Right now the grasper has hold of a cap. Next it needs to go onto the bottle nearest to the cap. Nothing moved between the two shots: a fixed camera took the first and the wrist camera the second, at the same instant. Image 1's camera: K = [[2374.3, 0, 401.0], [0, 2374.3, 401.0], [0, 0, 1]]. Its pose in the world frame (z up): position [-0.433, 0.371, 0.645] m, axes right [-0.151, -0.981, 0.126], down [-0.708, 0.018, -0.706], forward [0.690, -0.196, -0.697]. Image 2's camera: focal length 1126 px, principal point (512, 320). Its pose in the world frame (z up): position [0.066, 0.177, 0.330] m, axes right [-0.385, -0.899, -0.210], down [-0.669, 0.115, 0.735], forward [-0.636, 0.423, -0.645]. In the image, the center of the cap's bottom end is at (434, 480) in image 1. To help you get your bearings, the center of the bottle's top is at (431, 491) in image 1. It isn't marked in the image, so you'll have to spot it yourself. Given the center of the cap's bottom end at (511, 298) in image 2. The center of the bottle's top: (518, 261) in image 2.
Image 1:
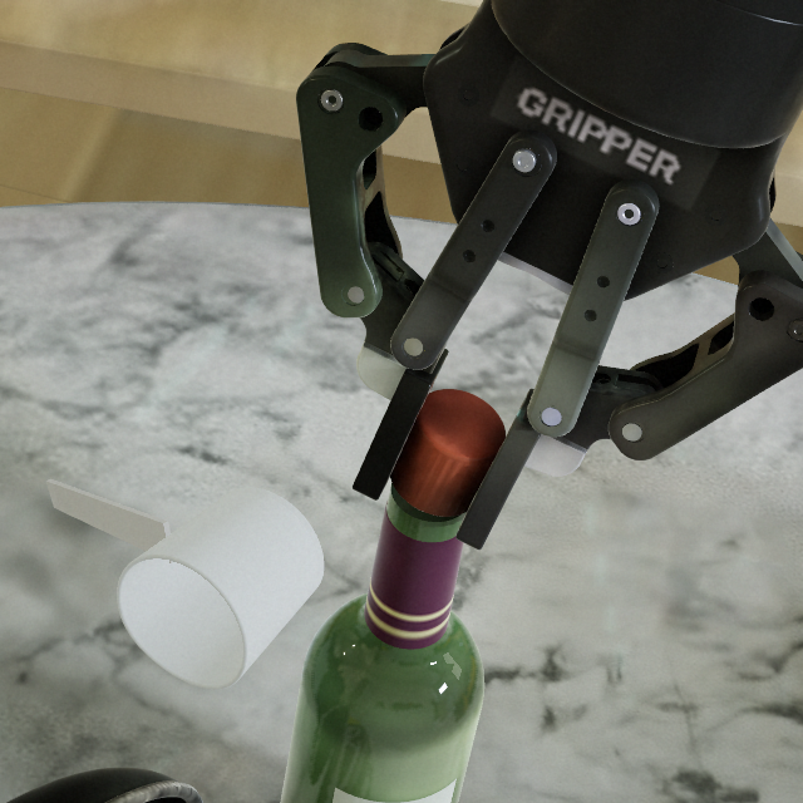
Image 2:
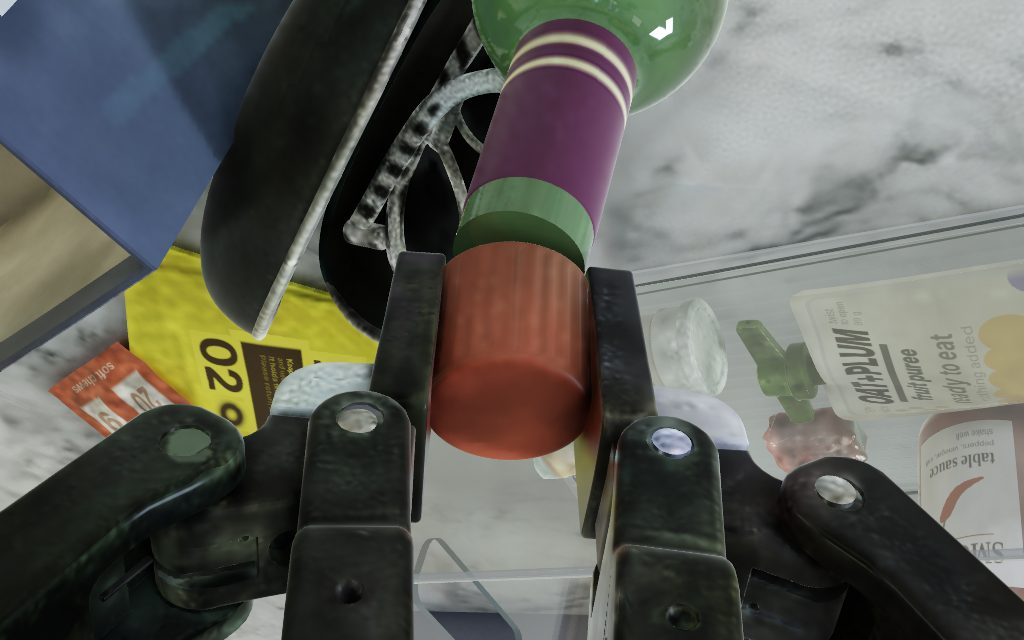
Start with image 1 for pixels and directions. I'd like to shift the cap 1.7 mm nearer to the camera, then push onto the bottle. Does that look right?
Not yet. That move goes the wrong way. Swing the cap's rear end 10.2 degrees to the left, pivoting on its leading end. Move the cap 1.7 mm further from the camera. Then slide it straight on.
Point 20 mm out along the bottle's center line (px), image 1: (442, 436)
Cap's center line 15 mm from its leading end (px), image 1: (452, 441)
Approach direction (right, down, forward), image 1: [-0.13, 0.71, 0.70]
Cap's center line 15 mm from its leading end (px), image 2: (508, 375)
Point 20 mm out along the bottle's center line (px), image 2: (488, 361)
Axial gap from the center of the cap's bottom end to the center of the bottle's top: 6.1 mm
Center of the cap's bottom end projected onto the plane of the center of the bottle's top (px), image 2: (520, 269)
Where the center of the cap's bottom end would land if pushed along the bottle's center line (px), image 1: (430, 496)
